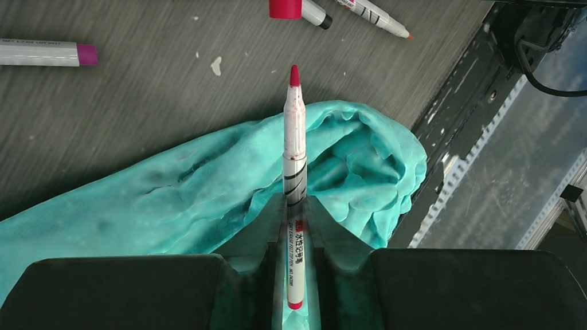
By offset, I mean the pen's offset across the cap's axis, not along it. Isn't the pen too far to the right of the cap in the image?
Yes
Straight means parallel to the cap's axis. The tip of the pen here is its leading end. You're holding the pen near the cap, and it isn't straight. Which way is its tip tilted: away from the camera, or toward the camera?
toward
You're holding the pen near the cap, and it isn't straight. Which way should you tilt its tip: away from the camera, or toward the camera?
away
